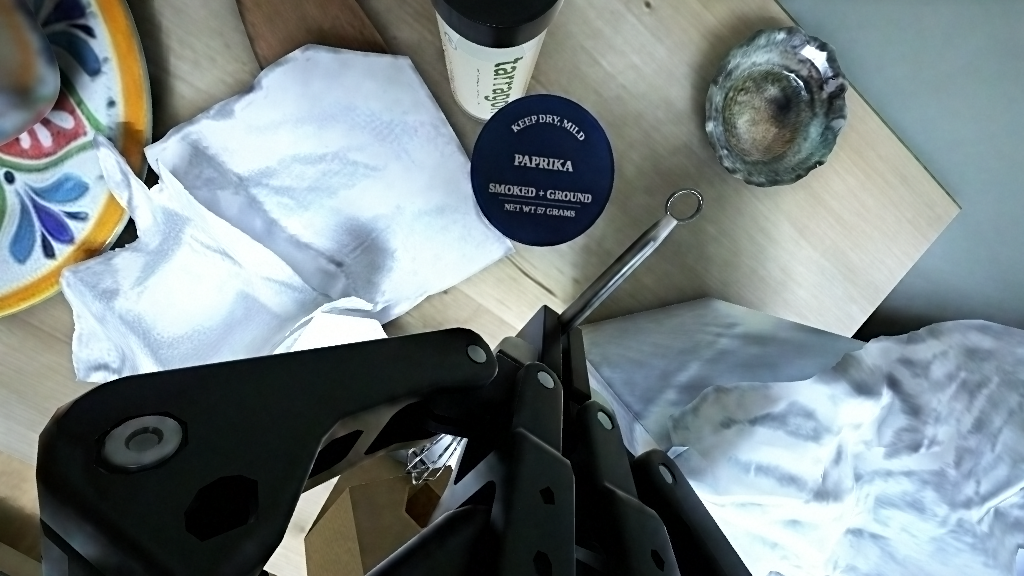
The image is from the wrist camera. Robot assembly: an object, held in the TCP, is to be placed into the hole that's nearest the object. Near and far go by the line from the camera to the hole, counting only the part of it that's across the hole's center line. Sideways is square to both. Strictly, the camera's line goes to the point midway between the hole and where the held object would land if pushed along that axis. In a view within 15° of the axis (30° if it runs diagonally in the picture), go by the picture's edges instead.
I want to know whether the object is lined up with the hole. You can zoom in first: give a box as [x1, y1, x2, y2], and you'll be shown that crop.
[330, 420, 480, 570]
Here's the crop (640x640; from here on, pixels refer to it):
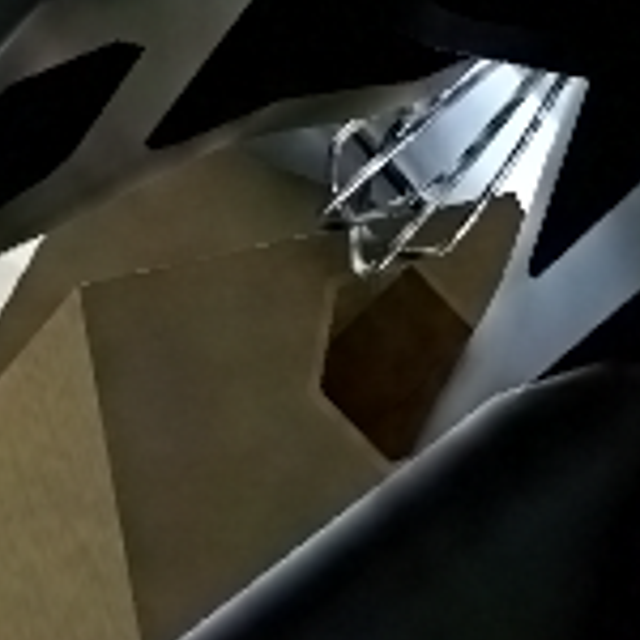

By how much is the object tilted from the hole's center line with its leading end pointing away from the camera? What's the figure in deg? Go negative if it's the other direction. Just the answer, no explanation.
9

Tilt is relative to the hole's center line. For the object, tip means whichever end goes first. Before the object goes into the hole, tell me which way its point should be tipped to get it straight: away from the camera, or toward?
Toward

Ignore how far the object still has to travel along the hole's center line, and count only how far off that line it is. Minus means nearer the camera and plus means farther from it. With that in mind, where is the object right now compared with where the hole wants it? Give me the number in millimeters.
+2 mm

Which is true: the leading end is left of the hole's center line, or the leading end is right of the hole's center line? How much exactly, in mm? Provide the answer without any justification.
left, 14 mm

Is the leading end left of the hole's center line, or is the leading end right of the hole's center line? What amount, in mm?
left, 14 mm

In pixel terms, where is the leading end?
[353, 230]

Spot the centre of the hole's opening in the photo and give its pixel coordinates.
[402, 359]

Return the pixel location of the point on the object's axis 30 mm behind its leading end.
[475, 110]

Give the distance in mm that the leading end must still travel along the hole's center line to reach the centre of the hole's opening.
5 mm

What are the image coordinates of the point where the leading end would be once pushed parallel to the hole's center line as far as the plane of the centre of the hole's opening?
[332, 252]

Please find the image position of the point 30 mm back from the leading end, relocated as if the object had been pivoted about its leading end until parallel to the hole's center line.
[493, 80]
